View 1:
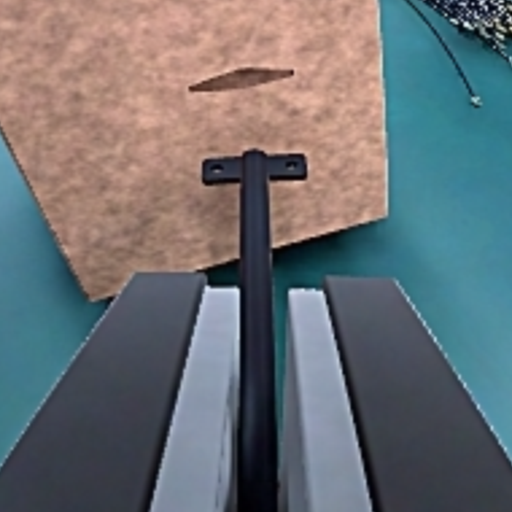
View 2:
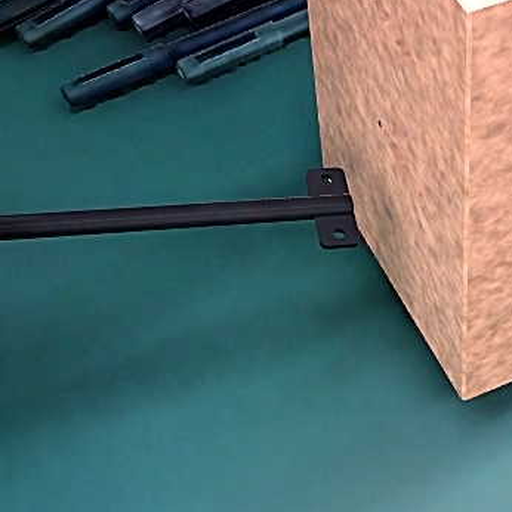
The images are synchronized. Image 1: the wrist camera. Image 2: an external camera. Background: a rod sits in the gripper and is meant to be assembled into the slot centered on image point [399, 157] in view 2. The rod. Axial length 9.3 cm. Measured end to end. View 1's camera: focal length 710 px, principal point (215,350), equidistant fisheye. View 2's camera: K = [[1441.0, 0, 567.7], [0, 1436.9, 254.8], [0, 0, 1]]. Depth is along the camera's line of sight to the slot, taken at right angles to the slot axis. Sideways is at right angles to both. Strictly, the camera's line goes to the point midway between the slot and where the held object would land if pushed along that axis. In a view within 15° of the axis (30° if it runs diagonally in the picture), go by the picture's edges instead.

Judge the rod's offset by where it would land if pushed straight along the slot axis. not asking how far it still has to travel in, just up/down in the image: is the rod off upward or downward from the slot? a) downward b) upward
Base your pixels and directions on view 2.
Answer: a
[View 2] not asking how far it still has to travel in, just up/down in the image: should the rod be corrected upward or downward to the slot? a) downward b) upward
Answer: b
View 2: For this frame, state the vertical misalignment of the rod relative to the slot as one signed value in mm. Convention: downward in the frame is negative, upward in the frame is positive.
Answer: -5.5 mm
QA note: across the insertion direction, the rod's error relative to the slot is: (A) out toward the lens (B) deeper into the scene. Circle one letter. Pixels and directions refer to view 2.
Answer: B
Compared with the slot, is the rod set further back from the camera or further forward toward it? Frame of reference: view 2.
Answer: Further back
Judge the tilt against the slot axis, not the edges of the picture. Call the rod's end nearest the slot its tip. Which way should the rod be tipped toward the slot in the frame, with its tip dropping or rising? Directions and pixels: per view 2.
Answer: rising
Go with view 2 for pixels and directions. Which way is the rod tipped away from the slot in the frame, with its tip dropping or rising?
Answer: dropping
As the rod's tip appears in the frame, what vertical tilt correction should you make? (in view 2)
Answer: Tip tilted up
